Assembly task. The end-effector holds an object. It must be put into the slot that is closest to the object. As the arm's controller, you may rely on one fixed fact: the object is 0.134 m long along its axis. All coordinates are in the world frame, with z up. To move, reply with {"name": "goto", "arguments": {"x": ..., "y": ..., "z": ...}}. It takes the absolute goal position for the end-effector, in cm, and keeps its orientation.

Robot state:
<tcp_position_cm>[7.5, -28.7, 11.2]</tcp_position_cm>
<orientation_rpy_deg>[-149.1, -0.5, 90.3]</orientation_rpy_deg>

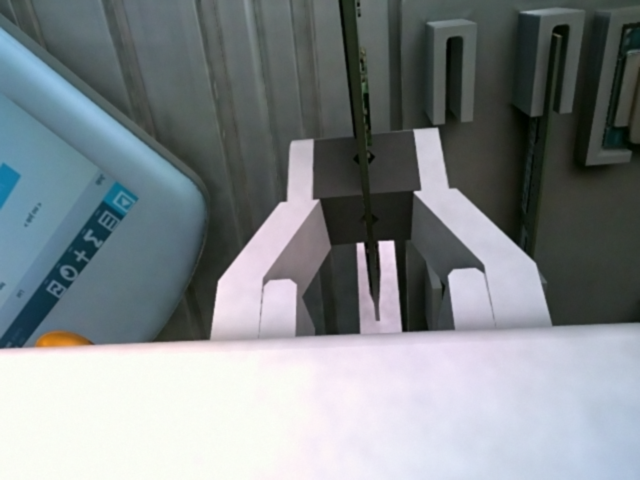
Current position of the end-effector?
[7.5, -28.7, 11.2]
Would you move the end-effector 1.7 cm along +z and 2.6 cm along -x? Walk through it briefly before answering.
Now at [7.5, -28.7, 11.2]
Move by [-2.6, 0.0, 1.7]
x: 7.5 - 2.6 = 4.9
y: -28.7 + 0.0 = -28.7
z: 11.2 + 1.7 = 12.9
Final answer: {"name": "goto", "arguments": {"x": 4.9, "y": -28.7, "z": 12.9}}
